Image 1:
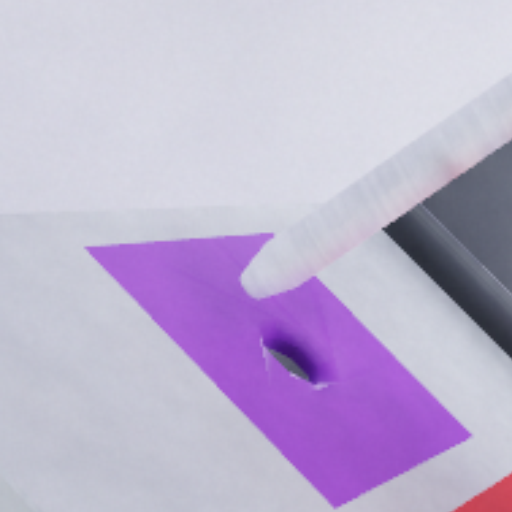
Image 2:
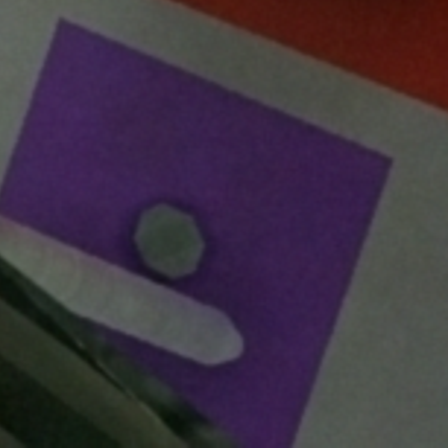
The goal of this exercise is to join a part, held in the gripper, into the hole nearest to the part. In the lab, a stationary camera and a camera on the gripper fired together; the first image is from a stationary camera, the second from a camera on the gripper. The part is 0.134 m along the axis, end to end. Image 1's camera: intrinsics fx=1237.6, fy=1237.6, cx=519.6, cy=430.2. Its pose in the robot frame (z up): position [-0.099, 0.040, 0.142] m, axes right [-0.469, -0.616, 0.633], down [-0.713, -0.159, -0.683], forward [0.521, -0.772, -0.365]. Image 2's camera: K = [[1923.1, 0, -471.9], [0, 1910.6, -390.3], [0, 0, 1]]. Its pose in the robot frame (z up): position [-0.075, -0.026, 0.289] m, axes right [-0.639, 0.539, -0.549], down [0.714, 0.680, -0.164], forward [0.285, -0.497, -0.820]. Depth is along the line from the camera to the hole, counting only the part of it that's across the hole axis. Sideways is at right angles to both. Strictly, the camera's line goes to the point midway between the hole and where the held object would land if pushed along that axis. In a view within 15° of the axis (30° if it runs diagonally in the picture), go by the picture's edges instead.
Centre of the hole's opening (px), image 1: (299, 351)
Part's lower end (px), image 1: (247, 289)
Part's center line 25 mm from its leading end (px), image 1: (464, 138)
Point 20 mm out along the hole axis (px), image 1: (415, 207)
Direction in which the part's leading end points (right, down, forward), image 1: [-0.83, 0.56, 0.07]
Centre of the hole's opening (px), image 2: (162, 243)
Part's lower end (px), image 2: (230, 344)
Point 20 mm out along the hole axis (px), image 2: (101, 267)
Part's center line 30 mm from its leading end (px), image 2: (64, 276)
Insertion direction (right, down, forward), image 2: [0.55, 0.16, 0.82]
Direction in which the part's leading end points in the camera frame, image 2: [0.69, 0.42, 0.59]
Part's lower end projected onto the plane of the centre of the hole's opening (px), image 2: (244, 336)
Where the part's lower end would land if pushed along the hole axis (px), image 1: (215, 330)
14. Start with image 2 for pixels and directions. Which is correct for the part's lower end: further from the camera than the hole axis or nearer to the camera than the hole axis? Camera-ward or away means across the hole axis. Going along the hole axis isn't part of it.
Nearer
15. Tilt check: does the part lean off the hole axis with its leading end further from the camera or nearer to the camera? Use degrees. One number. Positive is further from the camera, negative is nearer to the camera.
-3
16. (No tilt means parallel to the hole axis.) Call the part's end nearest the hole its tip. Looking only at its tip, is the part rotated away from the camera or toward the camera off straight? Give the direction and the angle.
Toward the camera, 3°
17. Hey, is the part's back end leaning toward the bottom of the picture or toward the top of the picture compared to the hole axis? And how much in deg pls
Up, 21°
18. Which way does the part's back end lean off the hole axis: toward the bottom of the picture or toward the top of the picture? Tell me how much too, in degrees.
Up, 21°
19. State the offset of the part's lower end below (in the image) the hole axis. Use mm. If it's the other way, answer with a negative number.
10.6
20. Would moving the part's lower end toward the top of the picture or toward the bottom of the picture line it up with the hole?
Up
